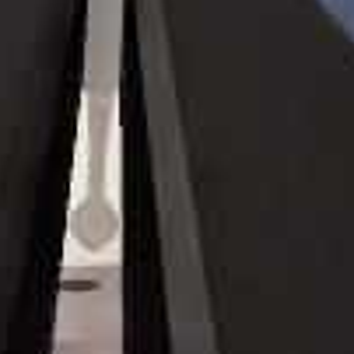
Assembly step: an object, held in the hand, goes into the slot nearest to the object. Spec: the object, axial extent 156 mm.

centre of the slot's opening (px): (76, 285)
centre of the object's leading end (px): (92, 252)
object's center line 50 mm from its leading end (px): (101, 77)
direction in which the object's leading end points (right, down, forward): [-0.02, 0.64, 0.77]
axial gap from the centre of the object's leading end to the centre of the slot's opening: 3.2 mm
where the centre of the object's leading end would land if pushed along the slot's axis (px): (95, 263)
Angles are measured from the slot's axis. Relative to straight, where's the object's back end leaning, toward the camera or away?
It's leaning toward the camera.
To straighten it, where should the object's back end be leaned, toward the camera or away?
It should be leaned away from the camera.
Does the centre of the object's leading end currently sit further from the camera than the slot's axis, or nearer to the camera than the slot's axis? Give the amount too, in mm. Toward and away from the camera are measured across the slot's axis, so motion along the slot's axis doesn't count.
further, 2.9 mm
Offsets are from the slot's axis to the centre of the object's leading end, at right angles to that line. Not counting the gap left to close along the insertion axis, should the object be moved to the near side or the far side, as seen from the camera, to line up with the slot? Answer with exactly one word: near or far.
near
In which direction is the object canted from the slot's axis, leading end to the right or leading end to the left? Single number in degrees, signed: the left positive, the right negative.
7
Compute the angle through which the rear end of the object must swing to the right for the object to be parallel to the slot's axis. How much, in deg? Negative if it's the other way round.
-7
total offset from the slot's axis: 4.9 mm
